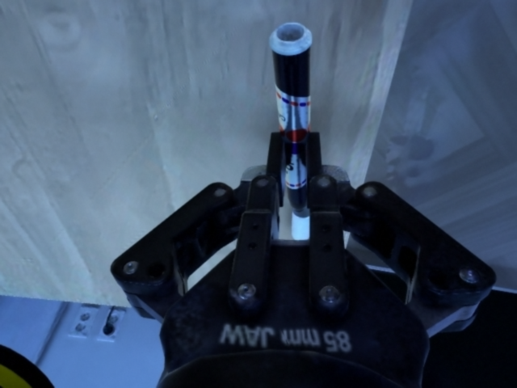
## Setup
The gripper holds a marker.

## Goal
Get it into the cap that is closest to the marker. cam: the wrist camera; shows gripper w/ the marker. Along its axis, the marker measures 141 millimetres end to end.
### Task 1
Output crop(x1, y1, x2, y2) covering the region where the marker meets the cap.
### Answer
crop(250, 160, 350, 260)
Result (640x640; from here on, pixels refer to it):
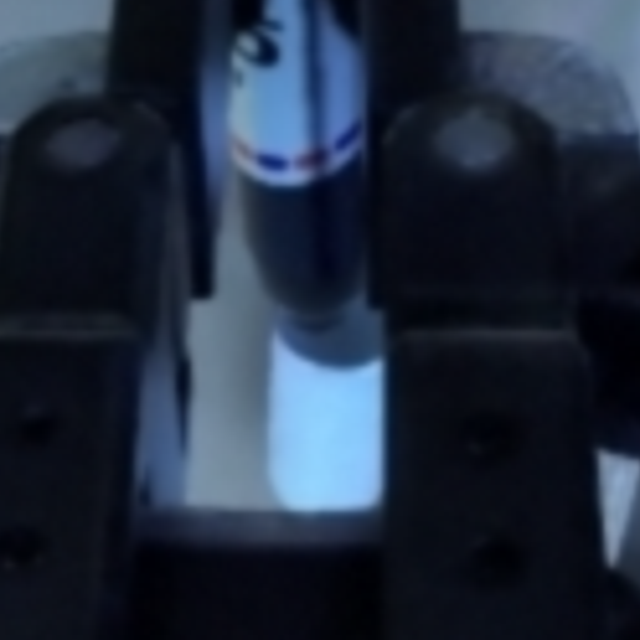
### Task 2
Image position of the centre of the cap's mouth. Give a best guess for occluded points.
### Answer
x=338, y=321
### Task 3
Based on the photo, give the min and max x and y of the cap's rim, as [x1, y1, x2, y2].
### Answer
[275, 275, 402, 368]
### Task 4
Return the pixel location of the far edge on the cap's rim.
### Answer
x=342, y=275
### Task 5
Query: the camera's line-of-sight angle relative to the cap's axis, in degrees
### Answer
43 degrees
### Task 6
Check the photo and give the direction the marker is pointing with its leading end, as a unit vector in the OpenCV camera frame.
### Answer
[0.12, 0.52, 0.85]
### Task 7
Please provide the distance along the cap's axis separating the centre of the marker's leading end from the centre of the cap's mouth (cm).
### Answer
0.17 cm
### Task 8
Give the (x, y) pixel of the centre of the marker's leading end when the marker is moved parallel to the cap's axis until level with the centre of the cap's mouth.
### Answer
x=315, y=337
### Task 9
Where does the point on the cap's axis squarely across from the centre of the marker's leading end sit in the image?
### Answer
x=339, y=310
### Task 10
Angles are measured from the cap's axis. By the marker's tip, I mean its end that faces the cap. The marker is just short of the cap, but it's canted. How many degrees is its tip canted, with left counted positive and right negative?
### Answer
-3°
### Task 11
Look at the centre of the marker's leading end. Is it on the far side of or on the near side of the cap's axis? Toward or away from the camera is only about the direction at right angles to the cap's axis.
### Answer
Near side
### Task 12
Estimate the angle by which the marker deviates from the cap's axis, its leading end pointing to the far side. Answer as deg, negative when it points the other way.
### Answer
+14
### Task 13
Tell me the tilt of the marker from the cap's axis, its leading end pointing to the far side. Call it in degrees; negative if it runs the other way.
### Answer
+14
